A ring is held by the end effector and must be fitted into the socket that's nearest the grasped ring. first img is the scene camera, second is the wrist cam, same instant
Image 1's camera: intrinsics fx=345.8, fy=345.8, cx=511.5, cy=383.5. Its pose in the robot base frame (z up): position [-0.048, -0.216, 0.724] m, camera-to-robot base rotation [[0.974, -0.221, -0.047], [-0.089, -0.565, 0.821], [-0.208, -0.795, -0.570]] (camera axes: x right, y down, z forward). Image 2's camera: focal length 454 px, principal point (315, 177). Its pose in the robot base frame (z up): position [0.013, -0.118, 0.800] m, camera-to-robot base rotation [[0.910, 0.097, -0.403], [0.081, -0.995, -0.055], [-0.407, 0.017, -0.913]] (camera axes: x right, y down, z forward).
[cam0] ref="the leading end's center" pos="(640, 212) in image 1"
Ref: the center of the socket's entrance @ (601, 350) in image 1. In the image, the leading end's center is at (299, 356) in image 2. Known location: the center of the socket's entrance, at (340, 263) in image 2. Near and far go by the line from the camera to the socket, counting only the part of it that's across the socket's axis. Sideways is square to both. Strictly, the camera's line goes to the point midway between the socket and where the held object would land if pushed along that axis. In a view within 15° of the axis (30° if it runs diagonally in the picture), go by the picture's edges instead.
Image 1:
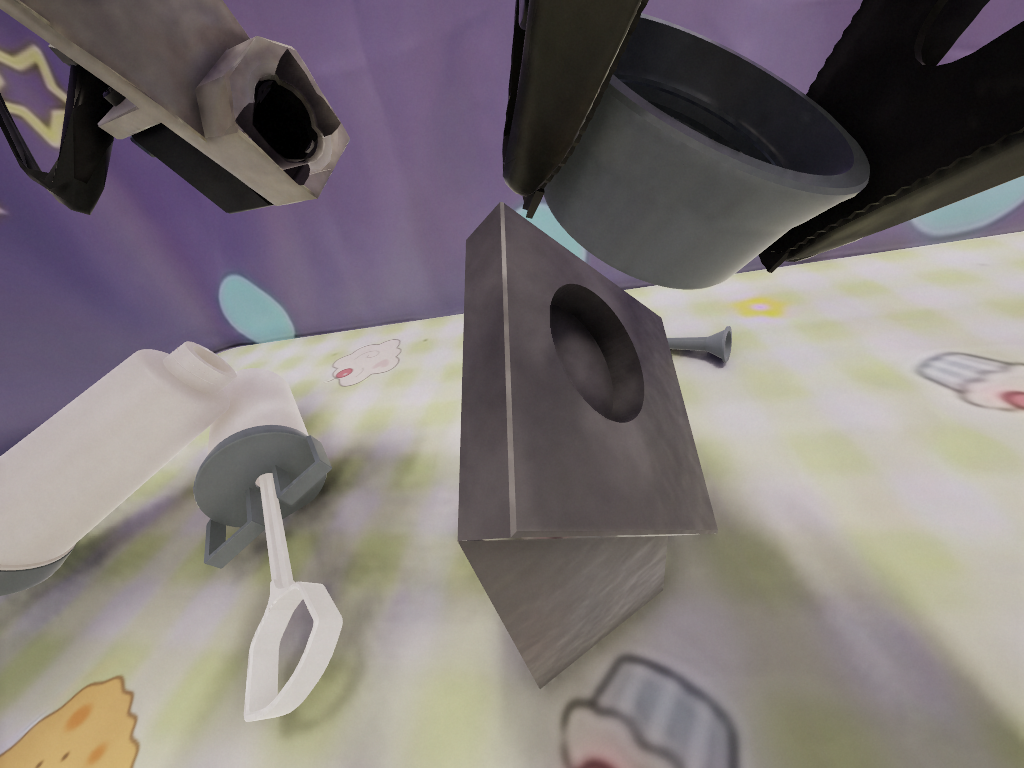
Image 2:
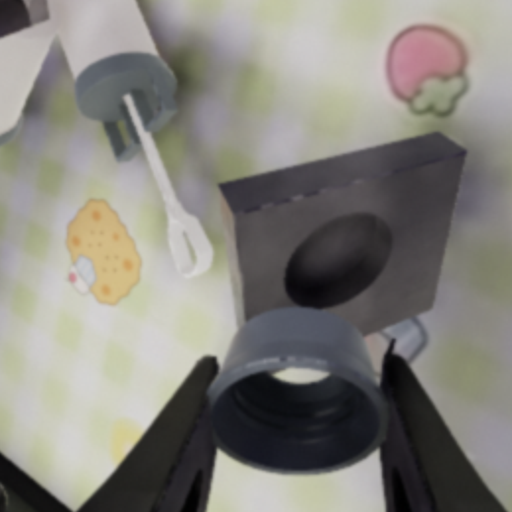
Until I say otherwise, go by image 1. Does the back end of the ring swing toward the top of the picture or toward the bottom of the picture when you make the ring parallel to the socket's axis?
Down
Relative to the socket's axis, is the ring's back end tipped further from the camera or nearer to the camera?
Nearer
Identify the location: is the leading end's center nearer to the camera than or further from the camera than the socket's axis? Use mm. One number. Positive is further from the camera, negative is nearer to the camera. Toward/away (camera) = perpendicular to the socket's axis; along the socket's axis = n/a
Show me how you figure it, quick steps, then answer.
Image 1: leading end at (640, 212), socket at (601, 350)
Image 2: leading end at (299, 356), socket at (340, 263)
Let g be the gap along the axis, d the offset away from image 1's camera, and s the offset downward in image 1
s ≈ -17.4 mm
In image 1 it looks 13.5 mm out along the axis: 0.89 g + 0.46 d + 0.05 s = 13.5
In image 2 it looks -19.3 mm across the axis (right is positive): 0.98 d + 0.22 s = -19.3
Solving: g = 24.3 mm, d = -15.8 mm
=> -15.8
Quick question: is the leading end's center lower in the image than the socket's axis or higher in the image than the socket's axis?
Higher
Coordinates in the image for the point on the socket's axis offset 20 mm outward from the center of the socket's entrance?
(688, 307)
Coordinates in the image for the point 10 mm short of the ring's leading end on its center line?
(687, 137)
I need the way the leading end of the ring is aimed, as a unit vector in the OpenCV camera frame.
[-0.24, 0.48, 0.84]
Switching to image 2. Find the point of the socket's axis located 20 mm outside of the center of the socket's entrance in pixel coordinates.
(378, 315)
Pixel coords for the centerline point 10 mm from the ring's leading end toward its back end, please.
(297, 398)
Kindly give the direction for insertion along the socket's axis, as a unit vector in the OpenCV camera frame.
[-0.43, -0.50, 0.76]
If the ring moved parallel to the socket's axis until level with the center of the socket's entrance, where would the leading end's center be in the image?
(261, 281)
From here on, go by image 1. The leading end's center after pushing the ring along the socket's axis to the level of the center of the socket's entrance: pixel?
(526, 298)
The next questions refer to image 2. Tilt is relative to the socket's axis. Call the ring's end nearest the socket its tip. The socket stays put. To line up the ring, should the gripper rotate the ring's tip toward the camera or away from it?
Rotate the tip 14° toward the camera.
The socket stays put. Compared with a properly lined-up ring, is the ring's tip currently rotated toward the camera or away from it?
The tip is rotated 14° away from the camera.
